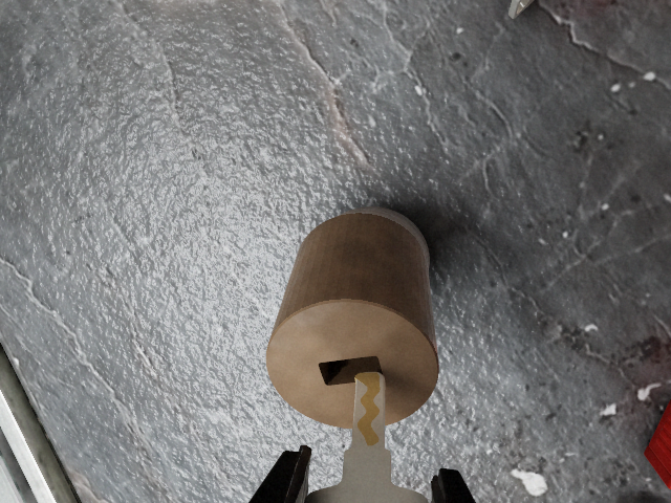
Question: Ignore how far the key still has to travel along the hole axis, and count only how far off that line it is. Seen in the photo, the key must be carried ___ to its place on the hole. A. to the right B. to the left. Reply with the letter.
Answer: B
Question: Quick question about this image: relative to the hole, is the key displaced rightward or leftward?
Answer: It's displaced rightward.
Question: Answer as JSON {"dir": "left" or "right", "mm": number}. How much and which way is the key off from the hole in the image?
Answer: {"dir": "right", "mm": 4.8}
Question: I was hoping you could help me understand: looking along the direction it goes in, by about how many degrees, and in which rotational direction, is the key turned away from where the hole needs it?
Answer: 8° clockwise
